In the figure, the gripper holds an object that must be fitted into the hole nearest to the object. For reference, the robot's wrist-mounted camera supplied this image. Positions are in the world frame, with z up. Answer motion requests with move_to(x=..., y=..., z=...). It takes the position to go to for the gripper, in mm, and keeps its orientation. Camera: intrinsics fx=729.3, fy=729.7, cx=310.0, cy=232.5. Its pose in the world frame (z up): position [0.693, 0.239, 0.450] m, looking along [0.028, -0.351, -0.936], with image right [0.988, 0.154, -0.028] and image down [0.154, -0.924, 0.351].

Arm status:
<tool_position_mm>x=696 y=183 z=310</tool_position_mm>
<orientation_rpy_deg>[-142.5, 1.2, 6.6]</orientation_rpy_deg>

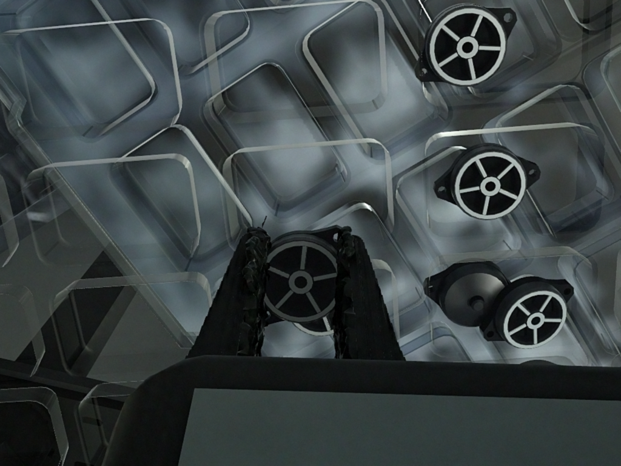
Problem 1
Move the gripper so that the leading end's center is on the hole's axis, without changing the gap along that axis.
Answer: move_to(x=696, y=191, z=310)

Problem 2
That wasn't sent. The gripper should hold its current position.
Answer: move_to(x=696, y=183, z=310)

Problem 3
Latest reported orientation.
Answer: [-142.5, 1.2, 6.6]
